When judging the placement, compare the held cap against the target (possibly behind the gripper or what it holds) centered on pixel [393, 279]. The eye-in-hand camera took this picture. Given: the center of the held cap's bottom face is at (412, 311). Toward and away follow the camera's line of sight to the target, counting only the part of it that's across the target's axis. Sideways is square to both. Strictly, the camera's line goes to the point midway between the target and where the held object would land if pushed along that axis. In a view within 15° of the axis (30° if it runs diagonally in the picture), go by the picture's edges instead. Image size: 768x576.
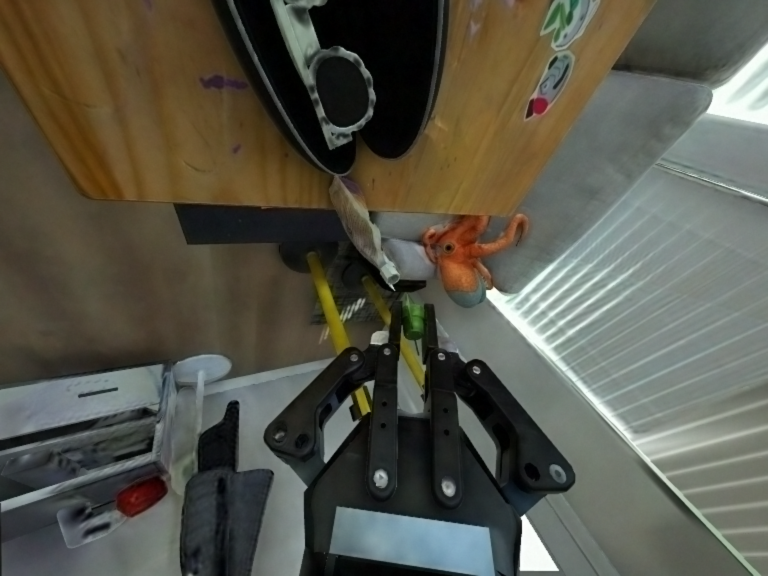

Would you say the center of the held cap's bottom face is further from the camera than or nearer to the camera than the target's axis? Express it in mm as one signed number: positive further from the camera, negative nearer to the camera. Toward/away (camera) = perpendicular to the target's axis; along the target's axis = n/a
3.9
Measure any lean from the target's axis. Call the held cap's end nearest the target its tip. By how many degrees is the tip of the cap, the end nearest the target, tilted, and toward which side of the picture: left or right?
23° to the right
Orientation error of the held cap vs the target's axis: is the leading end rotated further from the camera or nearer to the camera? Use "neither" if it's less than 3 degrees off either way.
further
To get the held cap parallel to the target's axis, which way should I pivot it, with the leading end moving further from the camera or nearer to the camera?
nearer
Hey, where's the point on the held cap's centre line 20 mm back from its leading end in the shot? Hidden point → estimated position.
(414, 336)
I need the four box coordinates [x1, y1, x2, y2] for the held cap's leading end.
[399, 303, 424, 318]
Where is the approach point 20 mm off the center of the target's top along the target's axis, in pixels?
(405, 297)
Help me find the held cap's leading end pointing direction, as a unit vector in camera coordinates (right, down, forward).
[0.01, -0.75, 0.66]
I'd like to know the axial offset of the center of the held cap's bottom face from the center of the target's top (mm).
30.3 mm
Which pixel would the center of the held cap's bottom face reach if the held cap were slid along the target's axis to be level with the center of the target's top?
(393, 282)
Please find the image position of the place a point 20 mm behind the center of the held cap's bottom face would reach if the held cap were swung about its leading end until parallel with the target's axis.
(426, 333)
